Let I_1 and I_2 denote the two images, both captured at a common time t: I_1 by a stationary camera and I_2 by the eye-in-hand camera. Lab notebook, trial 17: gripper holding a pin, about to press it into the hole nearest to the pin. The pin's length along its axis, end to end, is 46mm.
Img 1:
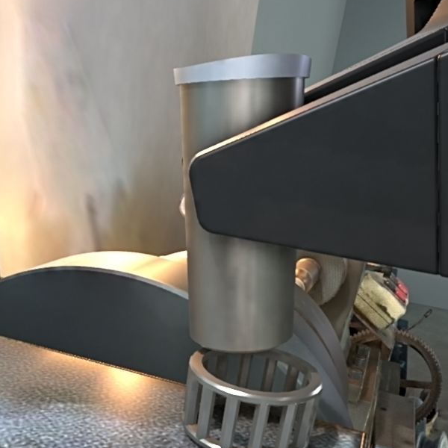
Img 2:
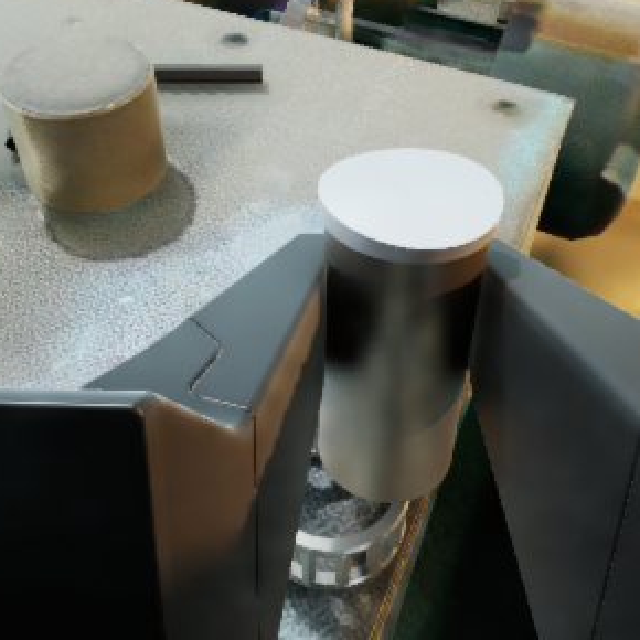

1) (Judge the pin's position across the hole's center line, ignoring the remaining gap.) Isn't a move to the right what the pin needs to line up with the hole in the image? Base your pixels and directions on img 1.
Yes
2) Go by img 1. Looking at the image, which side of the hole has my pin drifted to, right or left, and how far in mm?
Left, 3.9 mm
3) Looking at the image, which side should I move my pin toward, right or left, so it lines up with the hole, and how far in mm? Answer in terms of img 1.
Right, 3.9 mm
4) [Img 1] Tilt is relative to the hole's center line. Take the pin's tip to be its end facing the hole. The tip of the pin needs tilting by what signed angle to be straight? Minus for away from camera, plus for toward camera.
+2.0°
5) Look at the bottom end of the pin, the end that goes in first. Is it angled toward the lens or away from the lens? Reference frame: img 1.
away
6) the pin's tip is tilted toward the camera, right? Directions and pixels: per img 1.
no
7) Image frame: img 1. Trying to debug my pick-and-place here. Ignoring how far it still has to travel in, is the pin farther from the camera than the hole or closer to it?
Farther
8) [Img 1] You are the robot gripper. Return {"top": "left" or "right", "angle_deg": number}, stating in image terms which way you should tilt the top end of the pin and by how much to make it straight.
{"top": "right", "angle_deg": 9.0}
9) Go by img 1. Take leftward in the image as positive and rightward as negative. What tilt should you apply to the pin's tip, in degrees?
9.0°
